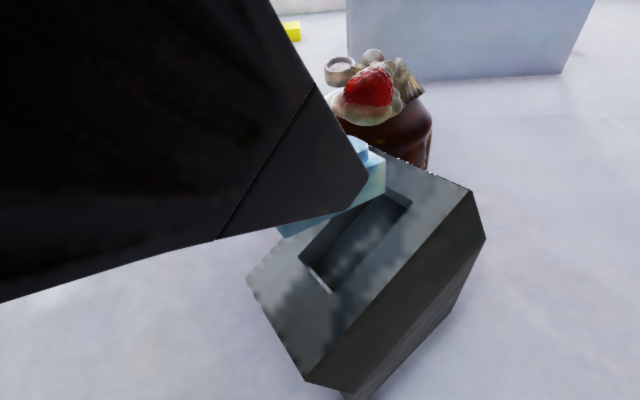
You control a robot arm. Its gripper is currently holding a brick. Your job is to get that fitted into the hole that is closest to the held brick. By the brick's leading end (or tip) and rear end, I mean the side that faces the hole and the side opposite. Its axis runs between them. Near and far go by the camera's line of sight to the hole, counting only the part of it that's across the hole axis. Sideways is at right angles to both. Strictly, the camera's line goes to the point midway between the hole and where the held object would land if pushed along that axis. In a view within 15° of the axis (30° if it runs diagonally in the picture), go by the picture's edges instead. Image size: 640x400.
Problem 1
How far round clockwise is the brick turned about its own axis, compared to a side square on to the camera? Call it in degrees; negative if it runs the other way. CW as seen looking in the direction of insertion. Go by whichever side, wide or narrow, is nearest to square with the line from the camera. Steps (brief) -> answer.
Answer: Across its leading end, its midline runs from x=271, y=222 to x=368, y=180
Square to the camera, that would run from x=266, y=206 to x=380, y=193
So it's rolled about 28° counterclockwise
Answer: -28
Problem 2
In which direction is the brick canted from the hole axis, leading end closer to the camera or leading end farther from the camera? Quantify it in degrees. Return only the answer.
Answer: 2° closer
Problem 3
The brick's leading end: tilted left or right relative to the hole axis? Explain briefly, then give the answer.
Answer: Leading end at x=323, y=200
10 mm back along its center line: x=319, y=168
If it were straight, that would be at x=304, y=178
The difference has a component of 18.6 px right
At about 3.9 px/mm, that's 18.6 / 3.9 = 4.8 mm
Its rear end leans asin(4.8 / 10) = 29° that way, so its leading end points left
Answer: Left
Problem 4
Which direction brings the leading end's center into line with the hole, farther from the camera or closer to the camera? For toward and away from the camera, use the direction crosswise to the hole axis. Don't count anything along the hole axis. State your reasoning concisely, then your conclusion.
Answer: Leading end at x=323, y=200, hole at x=352, y=231
Gap along the axis ≈ 12.0 mm
Pushed straight in, it lands at x=342, y=221
Its miss has a component of 13.3 px farther from the camera
Scale that way ≈ 2.59 px/mm
Offset = 13.3 / 2.59 = 5.1 mm
Answer: Closer
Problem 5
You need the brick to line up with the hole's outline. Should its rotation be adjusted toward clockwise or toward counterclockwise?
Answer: It should be adjusted toward counterclockwise.
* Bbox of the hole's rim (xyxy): [296, 177, 414, 295]
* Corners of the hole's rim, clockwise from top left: x=370, y=177, x=414, y=201, x=330, y=295, x=296, y=257
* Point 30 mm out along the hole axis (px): x=295, y=168
